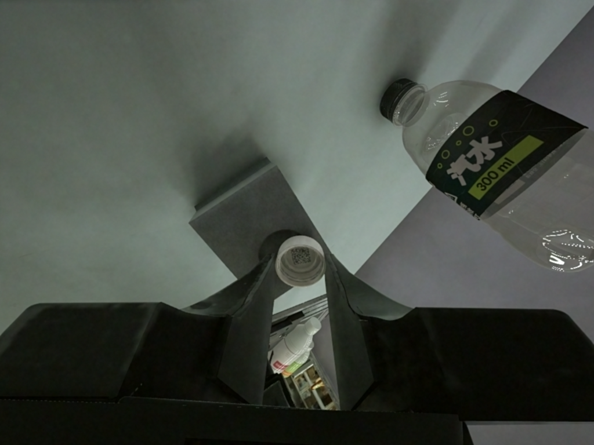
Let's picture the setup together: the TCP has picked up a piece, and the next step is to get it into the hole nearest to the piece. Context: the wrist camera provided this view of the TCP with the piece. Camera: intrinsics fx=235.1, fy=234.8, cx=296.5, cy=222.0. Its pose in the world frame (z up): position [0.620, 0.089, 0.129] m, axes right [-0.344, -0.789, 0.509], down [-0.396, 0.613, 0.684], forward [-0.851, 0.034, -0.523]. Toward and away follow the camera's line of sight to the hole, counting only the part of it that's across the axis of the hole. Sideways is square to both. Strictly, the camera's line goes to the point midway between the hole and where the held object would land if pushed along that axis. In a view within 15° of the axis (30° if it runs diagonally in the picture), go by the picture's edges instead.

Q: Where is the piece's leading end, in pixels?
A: [300, 255]

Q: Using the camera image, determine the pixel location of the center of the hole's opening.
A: [284, 253]

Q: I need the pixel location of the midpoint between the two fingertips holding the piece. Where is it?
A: [300, 252]

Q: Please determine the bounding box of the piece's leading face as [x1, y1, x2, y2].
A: [278, 234, 323, 273]

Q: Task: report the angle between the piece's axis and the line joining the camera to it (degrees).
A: 30 degrees

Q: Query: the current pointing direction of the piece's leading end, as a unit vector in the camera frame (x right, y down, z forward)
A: [0.03, -0.38, 0.93]

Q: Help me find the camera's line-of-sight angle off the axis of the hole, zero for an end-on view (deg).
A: 27 degrees

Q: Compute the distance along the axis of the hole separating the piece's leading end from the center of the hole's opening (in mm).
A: 4 mm

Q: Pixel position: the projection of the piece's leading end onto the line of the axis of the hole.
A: [285, 256]

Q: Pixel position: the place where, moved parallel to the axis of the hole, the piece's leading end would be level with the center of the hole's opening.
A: [299, 252]

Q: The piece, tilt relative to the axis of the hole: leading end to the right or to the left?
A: right

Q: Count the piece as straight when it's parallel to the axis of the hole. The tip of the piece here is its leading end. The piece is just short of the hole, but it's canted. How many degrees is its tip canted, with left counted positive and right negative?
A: -15°

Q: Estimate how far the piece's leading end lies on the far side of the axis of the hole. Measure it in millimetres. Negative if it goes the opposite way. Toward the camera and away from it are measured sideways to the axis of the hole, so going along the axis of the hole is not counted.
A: +4

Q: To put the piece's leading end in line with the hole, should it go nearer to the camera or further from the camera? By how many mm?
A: nearer, 4 mm

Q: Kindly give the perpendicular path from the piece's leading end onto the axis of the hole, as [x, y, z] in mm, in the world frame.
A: [5.1, 8.1, -3.6]

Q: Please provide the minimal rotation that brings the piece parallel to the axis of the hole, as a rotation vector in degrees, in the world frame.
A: [12, -5, -9]

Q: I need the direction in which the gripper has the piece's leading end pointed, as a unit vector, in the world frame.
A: [-0.65, -0.23, -0.72]

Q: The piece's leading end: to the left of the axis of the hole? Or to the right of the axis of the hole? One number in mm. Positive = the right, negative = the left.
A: +9

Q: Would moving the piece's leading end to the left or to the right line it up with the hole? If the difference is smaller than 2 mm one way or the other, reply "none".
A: left

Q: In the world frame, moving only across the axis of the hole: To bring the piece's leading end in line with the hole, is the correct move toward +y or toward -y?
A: +y
